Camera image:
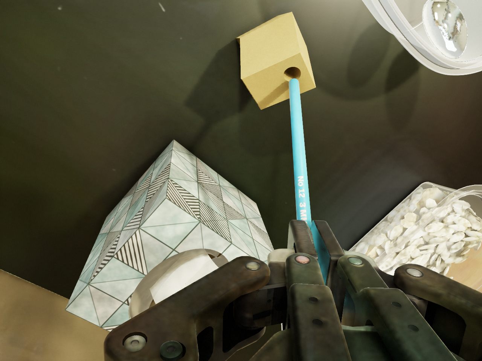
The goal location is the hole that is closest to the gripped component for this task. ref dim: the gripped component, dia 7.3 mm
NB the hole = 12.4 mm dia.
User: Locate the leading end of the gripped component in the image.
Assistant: (293, 82)
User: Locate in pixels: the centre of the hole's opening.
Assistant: (292, 74)
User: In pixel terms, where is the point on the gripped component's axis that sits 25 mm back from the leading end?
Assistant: (295, 105)
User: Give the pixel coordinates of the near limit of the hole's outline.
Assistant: (290, 67)
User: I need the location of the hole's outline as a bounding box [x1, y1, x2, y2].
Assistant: [283, 66, 300, 81]
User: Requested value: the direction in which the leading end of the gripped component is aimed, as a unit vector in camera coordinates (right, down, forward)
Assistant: [0.05, -0.80, 0.60]
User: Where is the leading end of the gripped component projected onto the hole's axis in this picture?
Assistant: (292, 77)
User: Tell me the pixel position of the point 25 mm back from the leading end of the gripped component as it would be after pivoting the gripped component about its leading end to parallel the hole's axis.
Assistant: (297, 105)
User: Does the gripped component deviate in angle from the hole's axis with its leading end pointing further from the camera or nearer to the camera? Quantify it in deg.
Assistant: Further, 1°
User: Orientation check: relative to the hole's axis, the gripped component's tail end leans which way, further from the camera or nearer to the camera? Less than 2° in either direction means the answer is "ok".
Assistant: ok
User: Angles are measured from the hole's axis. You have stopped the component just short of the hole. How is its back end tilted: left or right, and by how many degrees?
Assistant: Left, 3°
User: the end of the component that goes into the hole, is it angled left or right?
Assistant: right
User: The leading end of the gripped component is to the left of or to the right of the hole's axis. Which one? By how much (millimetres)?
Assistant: 0 mm
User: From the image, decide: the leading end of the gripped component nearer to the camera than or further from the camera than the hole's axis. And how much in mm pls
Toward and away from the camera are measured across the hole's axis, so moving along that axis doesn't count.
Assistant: Further, 4 mm
